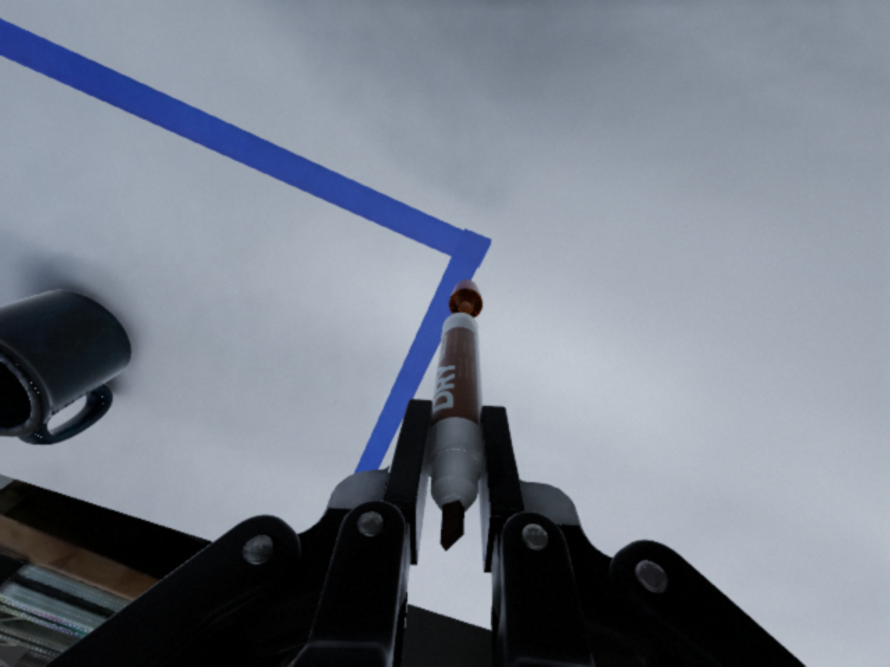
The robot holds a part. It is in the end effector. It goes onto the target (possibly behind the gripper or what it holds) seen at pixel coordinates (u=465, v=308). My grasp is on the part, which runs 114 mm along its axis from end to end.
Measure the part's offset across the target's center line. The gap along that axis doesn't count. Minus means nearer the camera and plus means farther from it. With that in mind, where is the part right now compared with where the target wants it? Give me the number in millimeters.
+3.3 mm
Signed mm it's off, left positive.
1.9 mm
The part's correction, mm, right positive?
1.9 mm
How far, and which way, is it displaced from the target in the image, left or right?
1.9 mm left
